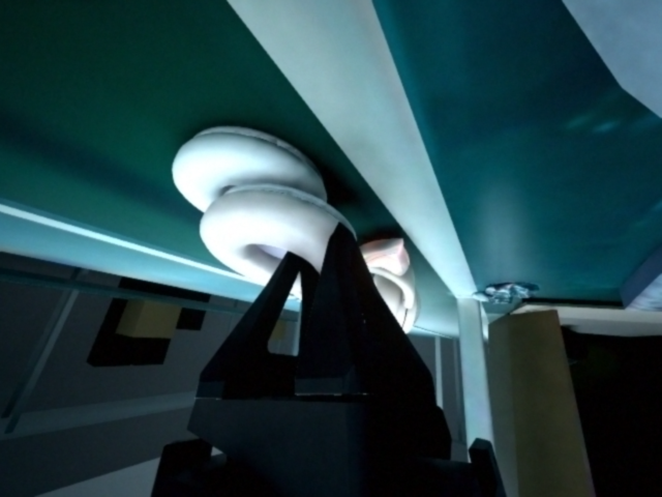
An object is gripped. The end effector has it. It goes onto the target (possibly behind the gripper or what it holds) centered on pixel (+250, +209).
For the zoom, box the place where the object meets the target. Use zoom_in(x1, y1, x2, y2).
zoom_in(60, 80, 430, 450)
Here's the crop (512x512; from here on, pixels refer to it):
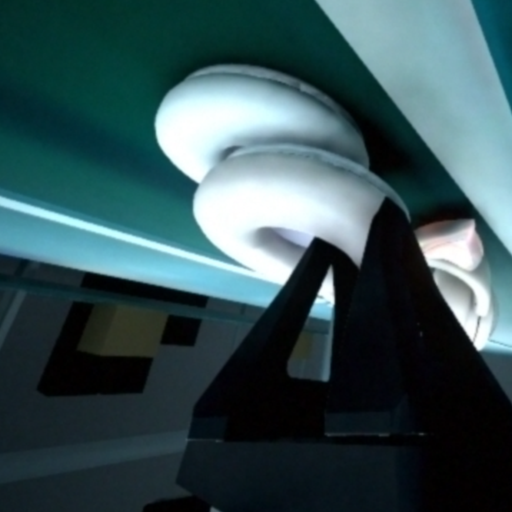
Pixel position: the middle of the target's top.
[263, 179]
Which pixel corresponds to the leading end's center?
[317, 210]
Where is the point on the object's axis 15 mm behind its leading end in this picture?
[308, 238]
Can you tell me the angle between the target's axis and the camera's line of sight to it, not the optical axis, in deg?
65
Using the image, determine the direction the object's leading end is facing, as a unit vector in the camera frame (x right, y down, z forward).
[0.20, -0.86, 0.47]
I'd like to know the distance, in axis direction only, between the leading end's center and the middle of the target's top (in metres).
0.0111
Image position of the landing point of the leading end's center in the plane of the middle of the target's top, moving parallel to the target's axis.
[321, 189]
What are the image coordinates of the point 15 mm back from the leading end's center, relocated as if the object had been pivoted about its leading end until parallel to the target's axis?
[311, 240]
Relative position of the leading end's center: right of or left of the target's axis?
Right
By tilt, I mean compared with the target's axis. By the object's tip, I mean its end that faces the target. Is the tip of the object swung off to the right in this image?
Yes.
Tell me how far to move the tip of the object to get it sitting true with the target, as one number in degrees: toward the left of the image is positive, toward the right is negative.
7°
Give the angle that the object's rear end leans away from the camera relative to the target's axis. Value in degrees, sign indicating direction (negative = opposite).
-7
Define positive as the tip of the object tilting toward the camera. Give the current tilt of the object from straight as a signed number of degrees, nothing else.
-7
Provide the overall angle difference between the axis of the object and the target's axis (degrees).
10
